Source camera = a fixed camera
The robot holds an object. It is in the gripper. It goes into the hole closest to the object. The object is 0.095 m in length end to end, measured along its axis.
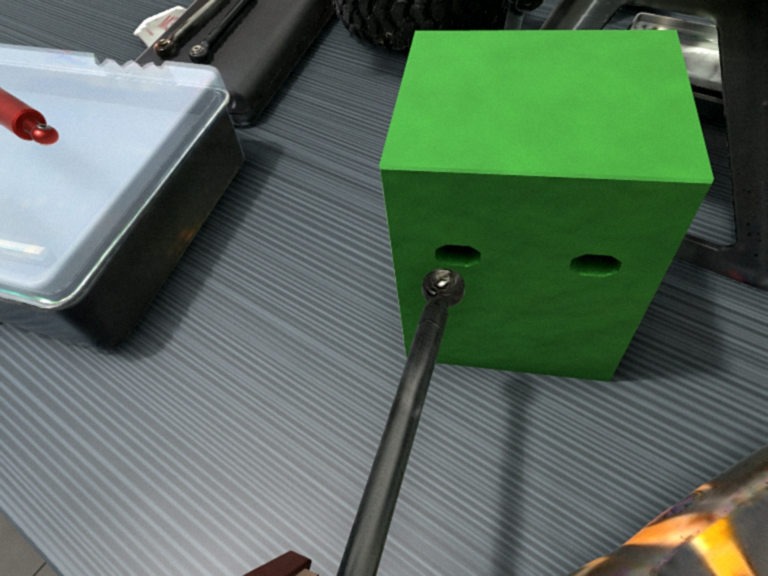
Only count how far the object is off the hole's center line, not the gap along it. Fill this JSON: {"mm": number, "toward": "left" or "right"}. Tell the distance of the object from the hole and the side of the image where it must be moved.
{"mm": 1.8, "toward": "right"}
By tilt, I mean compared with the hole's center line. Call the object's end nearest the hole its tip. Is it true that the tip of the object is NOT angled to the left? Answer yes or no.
yes
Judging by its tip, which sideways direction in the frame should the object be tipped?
Left
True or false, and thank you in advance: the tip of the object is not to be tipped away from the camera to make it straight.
True
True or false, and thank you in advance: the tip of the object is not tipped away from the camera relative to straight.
False
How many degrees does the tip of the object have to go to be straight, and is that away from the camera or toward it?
8°, toward the camera
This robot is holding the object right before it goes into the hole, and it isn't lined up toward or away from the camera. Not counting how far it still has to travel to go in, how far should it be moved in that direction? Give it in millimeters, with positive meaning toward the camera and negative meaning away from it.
-0.9 mm
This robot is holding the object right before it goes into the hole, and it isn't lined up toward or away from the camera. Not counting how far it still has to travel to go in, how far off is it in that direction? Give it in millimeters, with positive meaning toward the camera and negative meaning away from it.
+0.9 mm
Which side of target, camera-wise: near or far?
Near.
